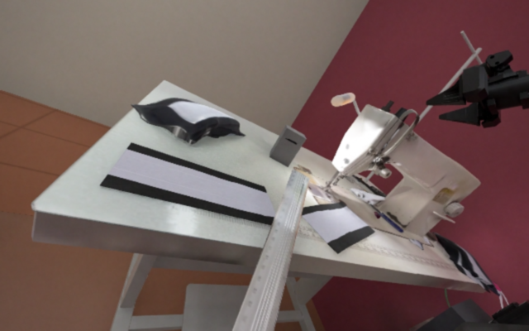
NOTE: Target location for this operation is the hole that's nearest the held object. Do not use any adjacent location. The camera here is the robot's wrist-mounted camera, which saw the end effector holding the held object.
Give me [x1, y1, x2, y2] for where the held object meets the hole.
[250, 120, 380, 250]
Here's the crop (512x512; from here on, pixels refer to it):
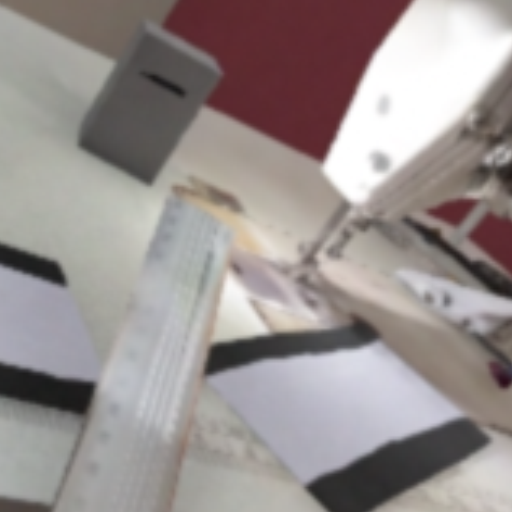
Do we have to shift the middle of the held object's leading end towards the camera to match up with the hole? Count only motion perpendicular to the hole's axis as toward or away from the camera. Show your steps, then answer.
Leading end at (203, 212), hole at (163, 82)
Gap along the axis ≈ 203.3 mm
Pushed straight in, it lands at (164, 77)
Its miss has a component of 5.2 px towards the camera
Scale that way ≈ 1.58 px/mm
Offset = 5.2 / 1.58 = 3.3 mm
Answer: no
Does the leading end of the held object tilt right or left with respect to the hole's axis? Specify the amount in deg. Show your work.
Leading end at (203, 212)
50 mm back along its center line: (176, 301)
If it were straight, that would be at (221, 276)
The difference has a component of 51.3 px left
At about 3.13 px/mm, that's 51.3 / 3.13 = 16.4 mm
Its back end leans asin(16.4 / 50) = 19° that way, so its leading end points right
Answer: right, 19 degrees
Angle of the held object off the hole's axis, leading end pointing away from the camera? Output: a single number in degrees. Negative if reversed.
-8
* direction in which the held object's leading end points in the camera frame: [0.32, -0.55, 0.77]
